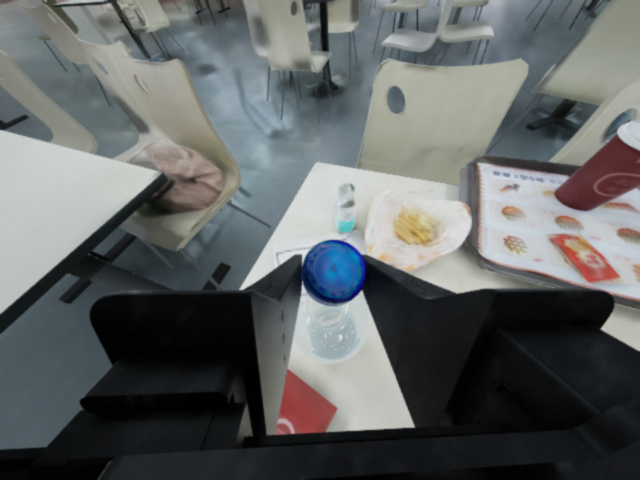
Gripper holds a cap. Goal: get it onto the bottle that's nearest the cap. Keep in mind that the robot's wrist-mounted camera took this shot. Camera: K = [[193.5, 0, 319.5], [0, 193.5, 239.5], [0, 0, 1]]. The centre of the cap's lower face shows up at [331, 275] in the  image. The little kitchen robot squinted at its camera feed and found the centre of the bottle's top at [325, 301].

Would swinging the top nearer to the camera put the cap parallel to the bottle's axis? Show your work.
Lower end at [331, 275]
10 mm back along its center line: [333, 271]
If it were straight, that would be at [330, 268]
The difference has a component of 3.1 px nearer to the camera
At about 1.85 px/mm, that's 3.1 / 1.85 = 1.7 mm
Its top leans asin(1.7 / 10) = 10° that way, so its lower end points further from the camera
Final answer: no
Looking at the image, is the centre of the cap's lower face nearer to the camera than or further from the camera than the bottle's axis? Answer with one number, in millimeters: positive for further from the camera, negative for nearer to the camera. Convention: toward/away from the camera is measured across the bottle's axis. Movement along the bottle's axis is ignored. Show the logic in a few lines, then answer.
Lower end at [331, 275], bottle at [325, 301]
Gap along the axis ≈ 25.5 mm
Pushed straight on, it lands at [332, 289]
Its miss has a component of 10.6 px further from the camera
Scale that way ≈ 1.53 px/mm
Offset = 10.6 / 1.53 = 6.9 mm
Final answer: 6.9
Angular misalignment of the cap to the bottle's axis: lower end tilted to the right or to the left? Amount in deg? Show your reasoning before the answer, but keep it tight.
Lower end at [331, 275]
10 mm back along its center line: [333, 271]
If it were straight, that would be at [330, 268]
The difference has a component of 2.6 px to the right
At about 1.97 px/mm, that's 2.6 / 1.97 = 1.3 mm
Its top leans asin(1.3 / 10) = 7° that way, so its lower end points to the left
Final answer: left, 7 deg
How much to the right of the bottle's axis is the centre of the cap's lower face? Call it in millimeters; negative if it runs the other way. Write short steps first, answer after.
Lower end at [331, 275], bottle at [325, 301]
Gap along the axis ≈ 25.5 mm
Pushed straight on, it lands at [332, 289]
Its miss has a component of 8.8 px to the right
Scale that way ≈ 1.52 px/mm
Offset = 8.8 / 1.52 = 5.8 mm
Final answer: 5.8
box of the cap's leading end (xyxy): [302, 248, 360, 306]
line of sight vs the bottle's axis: 14 deg
